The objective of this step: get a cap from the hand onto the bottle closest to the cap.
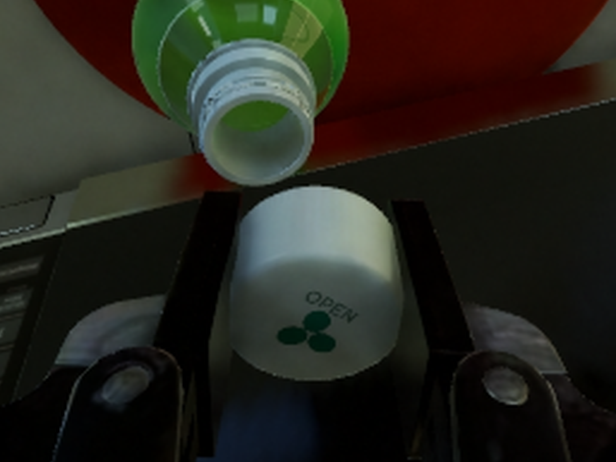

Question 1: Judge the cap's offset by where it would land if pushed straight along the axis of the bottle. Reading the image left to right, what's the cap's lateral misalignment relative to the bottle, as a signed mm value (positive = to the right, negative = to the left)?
+6.9 mm
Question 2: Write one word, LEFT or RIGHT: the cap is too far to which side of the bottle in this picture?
RIGHT
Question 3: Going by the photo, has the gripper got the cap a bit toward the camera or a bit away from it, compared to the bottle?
A bit away from the camera, 5.3 mm.
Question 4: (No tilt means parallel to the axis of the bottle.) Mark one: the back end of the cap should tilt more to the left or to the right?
right
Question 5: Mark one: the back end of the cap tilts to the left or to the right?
left
